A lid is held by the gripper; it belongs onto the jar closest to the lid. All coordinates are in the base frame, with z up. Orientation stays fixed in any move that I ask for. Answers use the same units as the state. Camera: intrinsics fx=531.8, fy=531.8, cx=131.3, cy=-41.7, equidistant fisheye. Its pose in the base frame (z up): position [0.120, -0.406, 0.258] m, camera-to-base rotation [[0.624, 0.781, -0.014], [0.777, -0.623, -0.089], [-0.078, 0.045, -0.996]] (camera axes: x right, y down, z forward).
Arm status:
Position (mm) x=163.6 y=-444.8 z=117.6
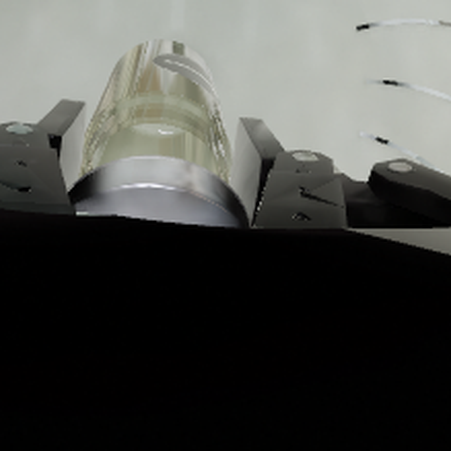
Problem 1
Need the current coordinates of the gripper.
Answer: x=163.6 y=-444.8 z=117.6

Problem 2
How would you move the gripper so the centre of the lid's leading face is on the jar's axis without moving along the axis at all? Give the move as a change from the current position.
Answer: x=-3.6 y=2.6 z=0.0

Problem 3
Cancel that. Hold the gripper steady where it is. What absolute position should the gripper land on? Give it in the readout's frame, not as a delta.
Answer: x=163.6 y=-444.8 z=117.6
